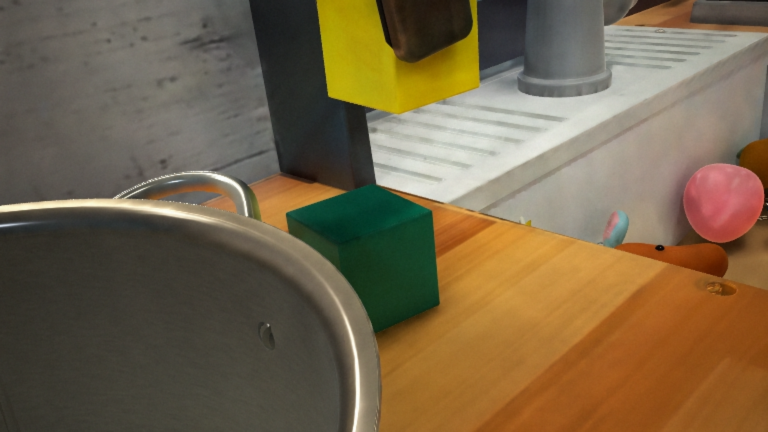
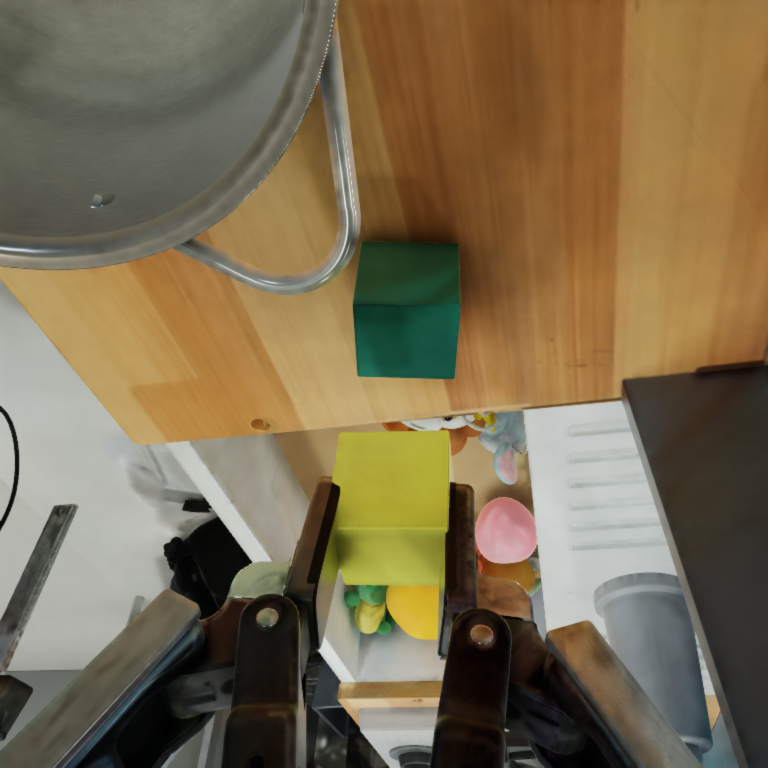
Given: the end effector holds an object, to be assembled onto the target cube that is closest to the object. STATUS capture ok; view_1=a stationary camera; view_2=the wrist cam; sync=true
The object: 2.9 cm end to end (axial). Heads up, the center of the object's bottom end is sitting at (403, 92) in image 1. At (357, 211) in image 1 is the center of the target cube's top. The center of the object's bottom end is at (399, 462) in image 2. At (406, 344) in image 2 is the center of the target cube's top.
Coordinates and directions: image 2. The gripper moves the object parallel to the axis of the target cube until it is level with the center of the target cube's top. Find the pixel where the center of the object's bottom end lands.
(403, 386)
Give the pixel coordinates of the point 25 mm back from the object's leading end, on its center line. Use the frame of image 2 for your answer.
(393, 544)
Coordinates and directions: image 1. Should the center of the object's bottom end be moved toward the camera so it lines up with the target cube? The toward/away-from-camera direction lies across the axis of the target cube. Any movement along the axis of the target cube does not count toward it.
Yes
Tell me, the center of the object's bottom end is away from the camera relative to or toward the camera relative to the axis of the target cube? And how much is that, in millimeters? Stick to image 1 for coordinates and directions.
Away, 8.8 mm
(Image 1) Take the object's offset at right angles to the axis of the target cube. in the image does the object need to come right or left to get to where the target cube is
left
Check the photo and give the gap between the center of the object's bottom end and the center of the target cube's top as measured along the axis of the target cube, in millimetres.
28.6 mm
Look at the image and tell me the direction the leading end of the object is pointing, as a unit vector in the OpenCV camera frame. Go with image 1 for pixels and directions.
[0.09, 0.91, 0.41]
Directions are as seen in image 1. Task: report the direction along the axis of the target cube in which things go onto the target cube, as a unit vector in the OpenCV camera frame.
[0.10, 0.91, 0.40]
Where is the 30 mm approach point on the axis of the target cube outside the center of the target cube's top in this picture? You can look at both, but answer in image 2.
(401, 425)
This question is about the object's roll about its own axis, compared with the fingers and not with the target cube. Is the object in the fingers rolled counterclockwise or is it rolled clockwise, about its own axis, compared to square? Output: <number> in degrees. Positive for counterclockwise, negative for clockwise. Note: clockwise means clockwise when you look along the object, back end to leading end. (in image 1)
7.2
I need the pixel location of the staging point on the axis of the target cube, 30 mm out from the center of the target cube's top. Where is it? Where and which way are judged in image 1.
(343, 102)
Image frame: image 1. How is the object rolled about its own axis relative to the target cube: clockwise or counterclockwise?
Counterclockwise
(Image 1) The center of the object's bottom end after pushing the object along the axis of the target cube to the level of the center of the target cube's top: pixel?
(412, 192)
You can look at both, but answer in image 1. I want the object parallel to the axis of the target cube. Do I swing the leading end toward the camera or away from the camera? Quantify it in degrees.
Toward, 0.9°
